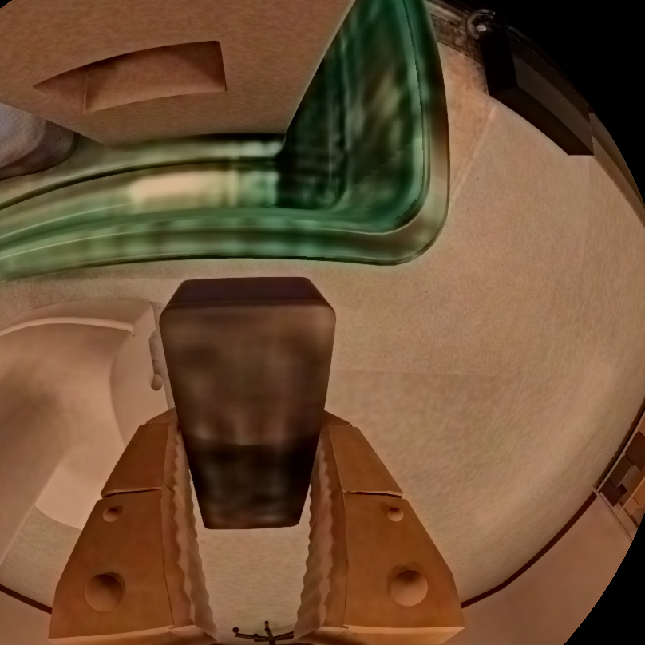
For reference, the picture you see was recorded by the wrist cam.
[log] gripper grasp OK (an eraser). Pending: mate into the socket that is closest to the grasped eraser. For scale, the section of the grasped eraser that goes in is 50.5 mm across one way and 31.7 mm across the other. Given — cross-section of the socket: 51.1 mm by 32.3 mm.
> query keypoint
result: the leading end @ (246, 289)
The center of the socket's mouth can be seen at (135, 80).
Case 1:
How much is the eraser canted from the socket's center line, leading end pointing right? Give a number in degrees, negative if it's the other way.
-2

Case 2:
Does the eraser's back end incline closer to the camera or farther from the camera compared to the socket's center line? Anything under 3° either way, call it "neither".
Farther

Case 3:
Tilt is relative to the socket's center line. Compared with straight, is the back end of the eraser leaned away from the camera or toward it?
Away from the camera

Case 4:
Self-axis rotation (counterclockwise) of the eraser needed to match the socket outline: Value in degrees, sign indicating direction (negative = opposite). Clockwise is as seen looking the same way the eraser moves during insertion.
1

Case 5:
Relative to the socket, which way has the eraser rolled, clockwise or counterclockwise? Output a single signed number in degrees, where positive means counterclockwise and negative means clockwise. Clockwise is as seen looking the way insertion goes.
-1

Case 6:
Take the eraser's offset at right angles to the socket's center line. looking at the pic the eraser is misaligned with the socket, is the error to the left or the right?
to the right

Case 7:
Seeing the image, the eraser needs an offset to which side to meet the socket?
The left

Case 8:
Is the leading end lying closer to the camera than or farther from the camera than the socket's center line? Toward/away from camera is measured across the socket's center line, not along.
Farther

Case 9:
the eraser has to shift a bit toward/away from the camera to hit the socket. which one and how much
toward, 3.1 mm

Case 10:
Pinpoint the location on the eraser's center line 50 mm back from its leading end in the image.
(248, 412)

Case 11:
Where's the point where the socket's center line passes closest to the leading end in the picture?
(140, 298)

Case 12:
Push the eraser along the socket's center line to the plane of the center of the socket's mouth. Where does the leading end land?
(246, 81)
